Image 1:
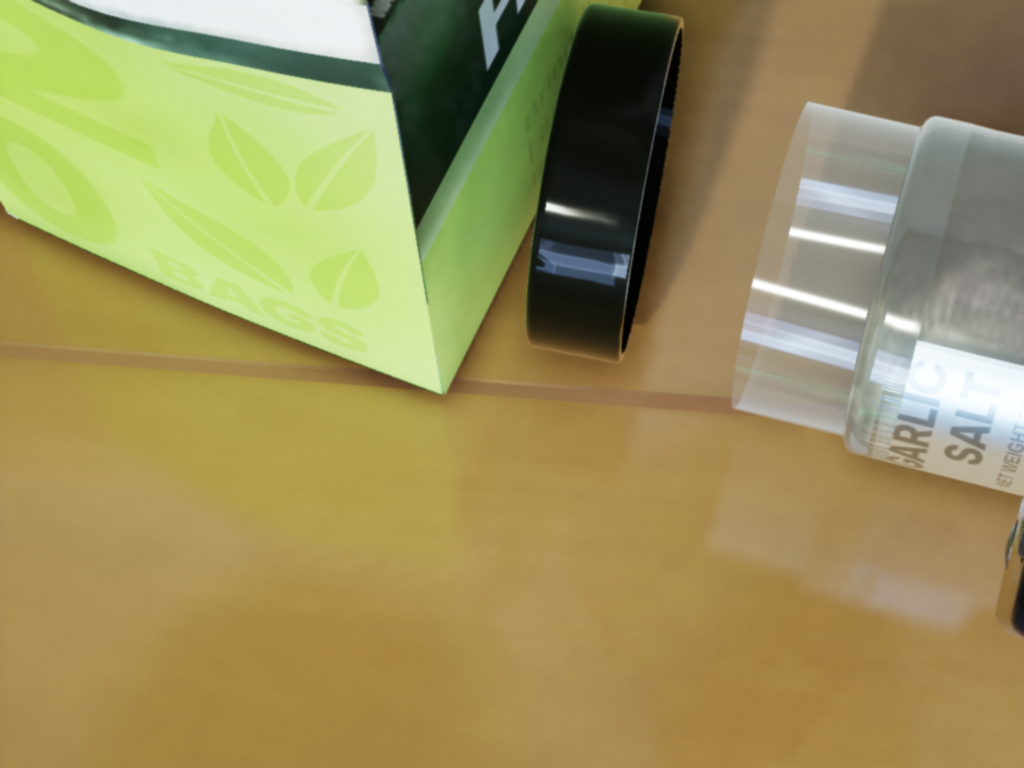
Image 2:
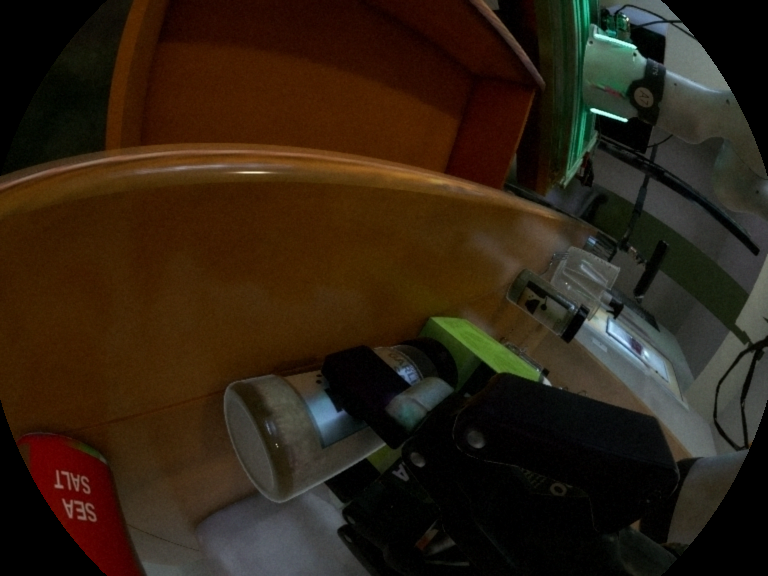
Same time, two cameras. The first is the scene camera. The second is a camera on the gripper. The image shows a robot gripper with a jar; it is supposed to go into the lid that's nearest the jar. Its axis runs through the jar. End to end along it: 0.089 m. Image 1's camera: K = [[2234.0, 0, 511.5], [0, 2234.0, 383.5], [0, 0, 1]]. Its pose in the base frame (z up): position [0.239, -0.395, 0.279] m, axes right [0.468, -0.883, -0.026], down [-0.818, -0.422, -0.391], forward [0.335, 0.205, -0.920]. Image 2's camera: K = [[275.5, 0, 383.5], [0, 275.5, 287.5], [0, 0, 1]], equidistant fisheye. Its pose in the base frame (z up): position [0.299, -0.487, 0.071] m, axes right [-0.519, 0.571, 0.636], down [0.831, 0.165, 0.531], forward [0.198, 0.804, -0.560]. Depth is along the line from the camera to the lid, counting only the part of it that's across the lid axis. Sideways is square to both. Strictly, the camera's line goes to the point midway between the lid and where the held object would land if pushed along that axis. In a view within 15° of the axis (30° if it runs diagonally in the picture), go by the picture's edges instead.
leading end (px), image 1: (771, 256)
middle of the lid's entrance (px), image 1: (652, 192)
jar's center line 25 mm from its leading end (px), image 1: (969, 303)
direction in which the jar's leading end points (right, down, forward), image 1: [-0.95, -0.24, 0.17]
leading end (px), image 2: (407, 381)
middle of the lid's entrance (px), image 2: (415, 376)
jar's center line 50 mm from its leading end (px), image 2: (335, 413)
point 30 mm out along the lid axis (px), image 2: (379, 393)
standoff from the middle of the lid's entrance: 17 mm
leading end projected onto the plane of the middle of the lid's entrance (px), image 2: (425, 371)
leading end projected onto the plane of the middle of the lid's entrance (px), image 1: (641, 233)
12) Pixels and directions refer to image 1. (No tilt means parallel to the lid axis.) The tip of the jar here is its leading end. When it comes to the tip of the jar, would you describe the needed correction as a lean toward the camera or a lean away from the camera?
Toward
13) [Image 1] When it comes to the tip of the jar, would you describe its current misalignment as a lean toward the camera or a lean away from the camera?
Away
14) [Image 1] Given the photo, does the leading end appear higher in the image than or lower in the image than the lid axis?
lower
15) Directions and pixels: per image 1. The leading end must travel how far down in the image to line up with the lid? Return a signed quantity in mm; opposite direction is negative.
-5
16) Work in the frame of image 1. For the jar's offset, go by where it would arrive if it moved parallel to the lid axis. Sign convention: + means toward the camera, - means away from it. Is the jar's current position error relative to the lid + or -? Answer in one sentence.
The error is +.
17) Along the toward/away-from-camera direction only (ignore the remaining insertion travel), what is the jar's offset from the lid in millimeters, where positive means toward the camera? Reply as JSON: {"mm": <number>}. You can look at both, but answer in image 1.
{"mm": 7}
